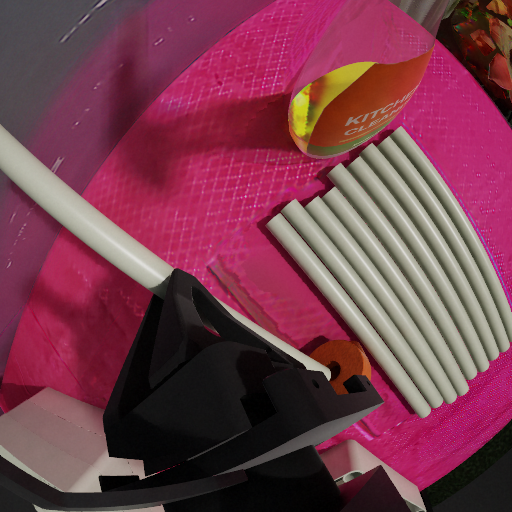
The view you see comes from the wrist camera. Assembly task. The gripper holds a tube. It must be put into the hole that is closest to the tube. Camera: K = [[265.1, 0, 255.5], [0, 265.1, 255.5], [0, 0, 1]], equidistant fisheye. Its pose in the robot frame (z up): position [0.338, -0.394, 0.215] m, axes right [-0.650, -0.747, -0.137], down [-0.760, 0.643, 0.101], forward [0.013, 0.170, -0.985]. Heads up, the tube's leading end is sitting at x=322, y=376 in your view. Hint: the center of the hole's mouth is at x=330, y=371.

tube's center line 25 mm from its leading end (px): x=304, y=367
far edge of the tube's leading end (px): x=315, y=371
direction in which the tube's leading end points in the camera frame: [0.70, 0.58, 0.41]
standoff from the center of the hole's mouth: 9.3 mm
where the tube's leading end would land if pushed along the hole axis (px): x=327, y=380
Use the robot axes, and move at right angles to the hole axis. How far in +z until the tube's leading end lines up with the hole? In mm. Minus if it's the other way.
-5.2
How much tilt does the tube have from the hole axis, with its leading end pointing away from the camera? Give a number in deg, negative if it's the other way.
-3
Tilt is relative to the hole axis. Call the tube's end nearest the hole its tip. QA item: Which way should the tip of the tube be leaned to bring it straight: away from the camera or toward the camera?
The tip should be leaned 3° away from the camera.
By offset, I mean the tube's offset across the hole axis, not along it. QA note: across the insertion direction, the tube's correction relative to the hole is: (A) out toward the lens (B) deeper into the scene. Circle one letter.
B
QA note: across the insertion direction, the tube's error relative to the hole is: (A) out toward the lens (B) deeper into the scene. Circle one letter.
A
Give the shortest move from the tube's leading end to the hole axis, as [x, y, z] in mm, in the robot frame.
[2.7, -6.0, -5.2]
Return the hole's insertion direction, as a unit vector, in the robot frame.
[-0.89, 0.00, -0.46]
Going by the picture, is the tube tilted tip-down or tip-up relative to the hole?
tip-up
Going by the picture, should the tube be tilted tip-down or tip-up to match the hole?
tip-down
